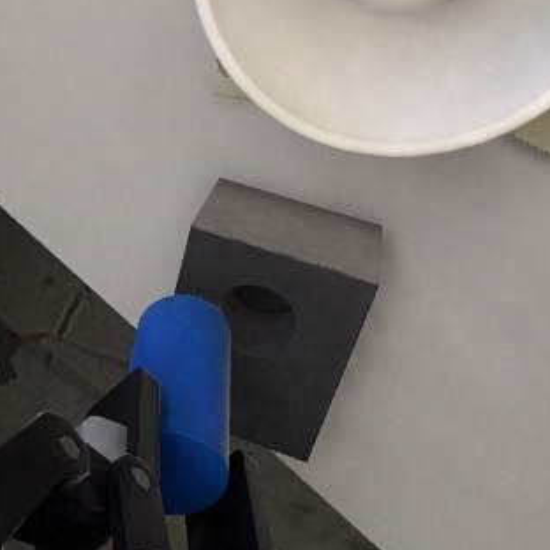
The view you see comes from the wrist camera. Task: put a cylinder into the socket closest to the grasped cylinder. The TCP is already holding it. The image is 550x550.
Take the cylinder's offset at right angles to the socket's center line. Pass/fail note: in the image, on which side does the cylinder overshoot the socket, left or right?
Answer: Left
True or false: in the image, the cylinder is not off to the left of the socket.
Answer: False
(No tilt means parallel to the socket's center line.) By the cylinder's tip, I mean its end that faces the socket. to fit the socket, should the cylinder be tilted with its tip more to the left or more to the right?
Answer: right
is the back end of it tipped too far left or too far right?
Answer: right
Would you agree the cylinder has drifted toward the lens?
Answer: Yes
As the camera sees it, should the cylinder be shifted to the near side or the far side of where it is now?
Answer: the far side
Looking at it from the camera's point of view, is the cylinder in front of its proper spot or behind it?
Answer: front
